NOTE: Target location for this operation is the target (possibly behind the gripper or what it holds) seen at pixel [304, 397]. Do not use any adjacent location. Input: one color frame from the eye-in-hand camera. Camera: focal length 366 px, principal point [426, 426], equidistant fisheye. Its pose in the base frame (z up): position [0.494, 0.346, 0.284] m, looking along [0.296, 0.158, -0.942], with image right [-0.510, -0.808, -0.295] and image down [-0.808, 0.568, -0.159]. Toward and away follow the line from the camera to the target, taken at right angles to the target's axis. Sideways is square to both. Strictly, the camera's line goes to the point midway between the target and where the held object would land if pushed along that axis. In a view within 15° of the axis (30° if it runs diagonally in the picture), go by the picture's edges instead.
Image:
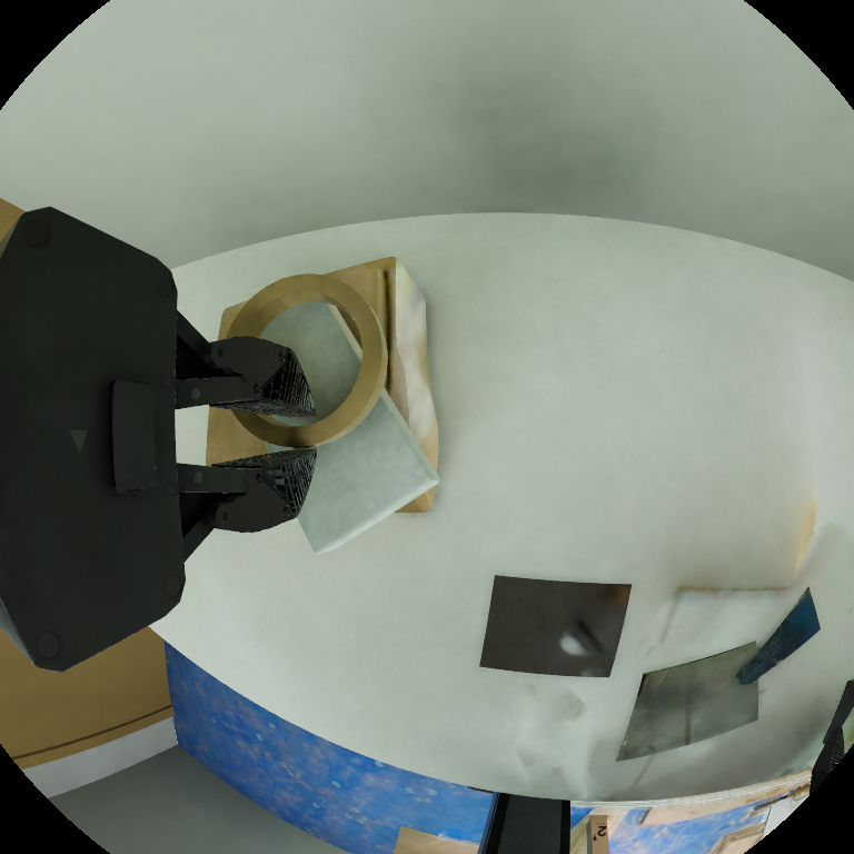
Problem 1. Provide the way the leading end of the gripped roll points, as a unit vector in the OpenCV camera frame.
[0.04, 0.01, 1.00]
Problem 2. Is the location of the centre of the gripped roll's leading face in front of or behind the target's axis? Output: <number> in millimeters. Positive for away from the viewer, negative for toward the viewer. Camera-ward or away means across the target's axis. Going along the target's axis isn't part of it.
-9.6
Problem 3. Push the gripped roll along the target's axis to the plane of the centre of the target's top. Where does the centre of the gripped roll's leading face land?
[327, 374]
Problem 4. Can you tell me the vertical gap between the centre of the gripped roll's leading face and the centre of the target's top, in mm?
23.1
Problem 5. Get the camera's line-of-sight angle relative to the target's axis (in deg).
39
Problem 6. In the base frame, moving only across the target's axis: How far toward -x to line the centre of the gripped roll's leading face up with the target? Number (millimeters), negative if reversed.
2.2
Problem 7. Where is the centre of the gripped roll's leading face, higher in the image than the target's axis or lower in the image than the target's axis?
Higher
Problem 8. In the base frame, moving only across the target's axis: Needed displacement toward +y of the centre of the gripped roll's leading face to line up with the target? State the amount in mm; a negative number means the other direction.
21.7
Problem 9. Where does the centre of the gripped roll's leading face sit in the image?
[307, 363]
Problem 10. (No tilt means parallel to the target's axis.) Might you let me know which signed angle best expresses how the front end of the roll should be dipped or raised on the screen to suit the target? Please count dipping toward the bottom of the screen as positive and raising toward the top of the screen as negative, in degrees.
+2°
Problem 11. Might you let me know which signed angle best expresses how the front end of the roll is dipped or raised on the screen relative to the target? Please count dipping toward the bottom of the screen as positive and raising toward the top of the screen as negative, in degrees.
-2°
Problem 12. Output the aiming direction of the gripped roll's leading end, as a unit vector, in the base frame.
[0.27, 0.13, -0.95]
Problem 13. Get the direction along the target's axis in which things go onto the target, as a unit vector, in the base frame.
[0.00, 0.00, -1.00]
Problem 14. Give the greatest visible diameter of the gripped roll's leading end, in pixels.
162
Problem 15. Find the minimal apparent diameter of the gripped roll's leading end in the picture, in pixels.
146
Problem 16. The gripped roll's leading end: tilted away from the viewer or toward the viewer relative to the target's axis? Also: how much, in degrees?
17° away
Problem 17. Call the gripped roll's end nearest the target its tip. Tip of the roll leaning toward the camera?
No
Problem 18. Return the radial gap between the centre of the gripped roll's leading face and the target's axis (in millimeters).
21.8
